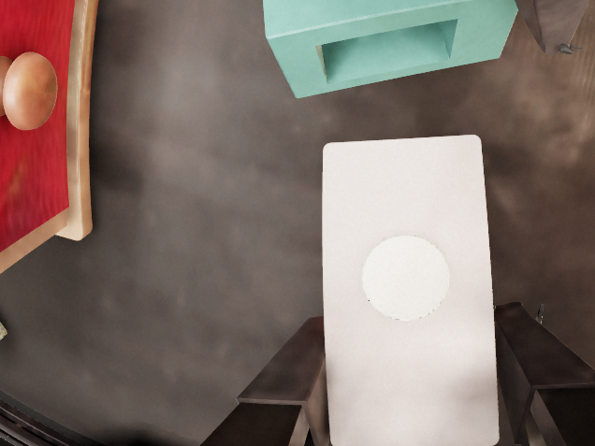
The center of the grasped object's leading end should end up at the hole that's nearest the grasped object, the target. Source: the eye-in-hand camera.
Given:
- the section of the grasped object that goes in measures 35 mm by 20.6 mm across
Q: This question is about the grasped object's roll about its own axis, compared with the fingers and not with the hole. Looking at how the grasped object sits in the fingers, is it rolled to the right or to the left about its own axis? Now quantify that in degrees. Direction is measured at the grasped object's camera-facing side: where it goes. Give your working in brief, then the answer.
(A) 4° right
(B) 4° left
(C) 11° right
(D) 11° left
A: Across its leading end, its midline runs from (333, 154) to (477, 146)
Square in the fingers, that would run from (332, 153) to (476, 148)
So it's rolled about 4° to the left
=> B
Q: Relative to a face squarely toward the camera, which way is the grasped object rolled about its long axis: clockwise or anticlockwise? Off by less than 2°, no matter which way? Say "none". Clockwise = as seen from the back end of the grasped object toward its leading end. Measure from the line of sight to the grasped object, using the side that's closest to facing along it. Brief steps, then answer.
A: Across its leading end, its midline runs from (333, 154) to (477, 146)
Square to the camera, that would run from (332, 153) to (476, 148)
So it's rolled about 4° anticlockwise
=> anticlockwise
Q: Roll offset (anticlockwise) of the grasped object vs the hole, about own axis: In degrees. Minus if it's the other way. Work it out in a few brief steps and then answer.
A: Across its leading end, its midline runs from (333, 154) to (477, 146)
Matched to the hole, that would run from (332, 153) to (476, 148)
So it's rolled about 6° anticlockwise
=> +6
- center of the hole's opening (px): (388, 53)
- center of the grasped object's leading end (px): (404, 151)
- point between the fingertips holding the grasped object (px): (412, 316)
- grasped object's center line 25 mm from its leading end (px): (408, 255)
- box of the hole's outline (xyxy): [314, 18, 458, 84]
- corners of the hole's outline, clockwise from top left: (314, 45), (458, 18), (449, 59), (327, 84)
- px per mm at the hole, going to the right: 3.8
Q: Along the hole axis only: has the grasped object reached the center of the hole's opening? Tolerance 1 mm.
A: no
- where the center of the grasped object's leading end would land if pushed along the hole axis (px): (381, 54)
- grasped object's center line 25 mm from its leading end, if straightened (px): (429, 252)
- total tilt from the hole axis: 11°
